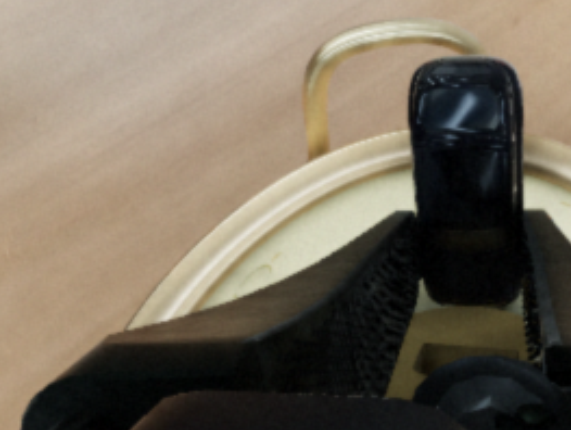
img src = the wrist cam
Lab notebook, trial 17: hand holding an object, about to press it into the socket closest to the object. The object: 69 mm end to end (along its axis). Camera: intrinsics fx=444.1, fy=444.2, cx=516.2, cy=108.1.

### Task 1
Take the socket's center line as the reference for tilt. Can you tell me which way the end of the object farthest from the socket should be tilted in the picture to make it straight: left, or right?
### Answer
Right
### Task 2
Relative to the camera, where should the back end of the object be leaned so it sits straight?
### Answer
Away from the camera
